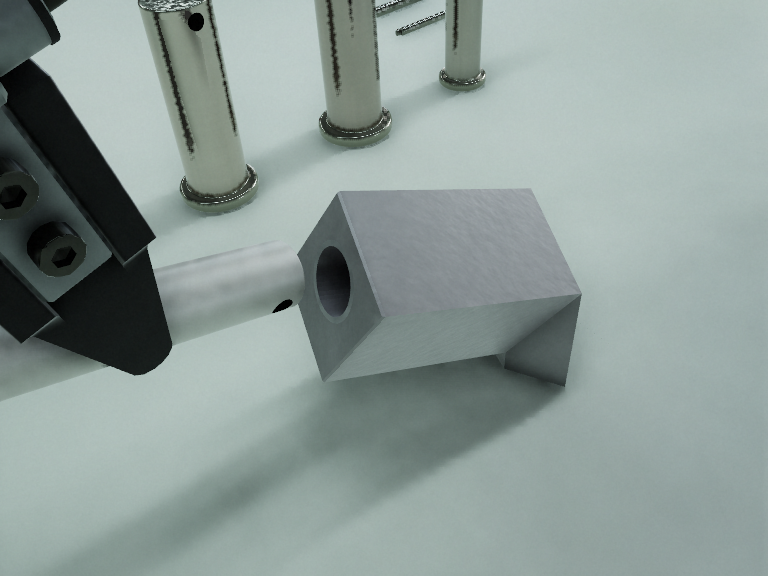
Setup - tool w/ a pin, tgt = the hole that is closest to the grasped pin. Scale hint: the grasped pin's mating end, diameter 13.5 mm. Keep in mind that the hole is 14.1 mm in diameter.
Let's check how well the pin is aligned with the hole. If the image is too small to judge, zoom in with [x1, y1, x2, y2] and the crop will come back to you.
[90, 110, 420, 440]
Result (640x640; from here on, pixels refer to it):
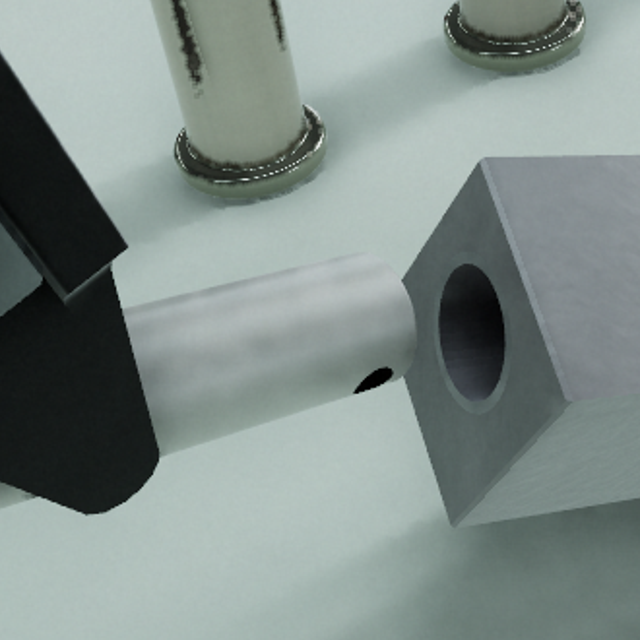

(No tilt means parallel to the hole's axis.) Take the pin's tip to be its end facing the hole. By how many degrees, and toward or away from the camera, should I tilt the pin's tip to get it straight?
12 degrees, toward the camera.

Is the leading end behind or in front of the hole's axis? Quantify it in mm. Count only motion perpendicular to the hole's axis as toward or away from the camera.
3 mm behind

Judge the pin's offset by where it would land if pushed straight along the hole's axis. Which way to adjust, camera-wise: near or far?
Near.

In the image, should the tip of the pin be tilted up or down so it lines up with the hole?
down

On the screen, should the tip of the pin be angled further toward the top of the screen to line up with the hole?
No
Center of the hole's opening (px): (470, 333)
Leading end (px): (375, 317)
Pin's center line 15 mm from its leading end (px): (249, 352)
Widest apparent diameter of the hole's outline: 139 px
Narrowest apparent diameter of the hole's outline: 65 px
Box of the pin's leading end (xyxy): [333, 250, 418, 382]
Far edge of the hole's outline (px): (439, 335)
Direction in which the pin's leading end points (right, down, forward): [0.70, -0.23, 0.68]

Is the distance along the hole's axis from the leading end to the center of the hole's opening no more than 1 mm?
No
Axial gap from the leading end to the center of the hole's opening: 9 mm
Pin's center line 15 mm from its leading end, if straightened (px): (230, 328)
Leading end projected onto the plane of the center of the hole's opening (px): (455, 311)
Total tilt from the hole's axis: 15°
